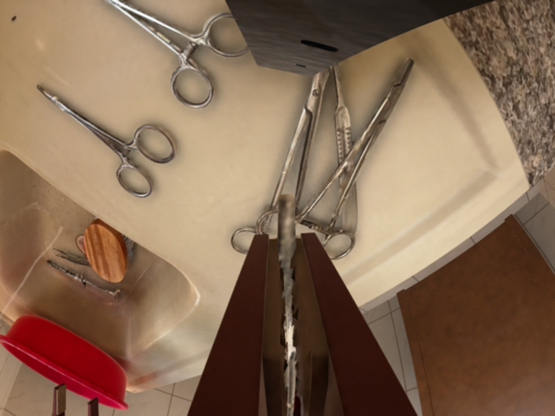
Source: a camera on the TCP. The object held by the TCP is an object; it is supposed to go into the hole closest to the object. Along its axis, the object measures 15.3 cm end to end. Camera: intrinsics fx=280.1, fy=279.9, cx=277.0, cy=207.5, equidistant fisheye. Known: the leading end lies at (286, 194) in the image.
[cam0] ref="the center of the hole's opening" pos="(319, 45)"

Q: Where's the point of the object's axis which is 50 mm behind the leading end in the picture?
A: (287, 348)
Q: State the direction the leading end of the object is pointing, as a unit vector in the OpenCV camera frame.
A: [-0.03, -0.89, -0.46]
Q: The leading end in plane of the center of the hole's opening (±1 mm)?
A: No
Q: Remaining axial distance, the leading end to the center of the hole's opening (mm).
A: 28.8 mm
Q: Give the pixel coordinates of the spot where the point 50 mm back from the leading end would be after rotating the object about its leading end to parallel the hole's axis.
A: (246, 357)
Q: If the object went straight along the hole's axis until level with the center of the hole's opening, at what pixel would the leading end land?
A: (322, 43)
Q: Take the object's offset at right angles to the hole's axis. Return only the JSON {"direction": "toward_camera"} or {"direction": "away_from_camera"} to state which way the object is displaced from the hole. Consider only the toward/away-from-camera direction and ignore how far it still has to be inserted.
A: {"direction": "toward_camera"}
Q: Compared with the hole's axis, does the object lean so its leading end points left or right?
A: Left
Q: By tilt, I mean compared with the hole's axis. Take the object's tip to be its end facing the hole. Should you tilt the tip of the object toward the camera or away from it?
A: away
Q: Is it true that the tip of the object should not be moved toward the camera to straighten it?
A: Yes
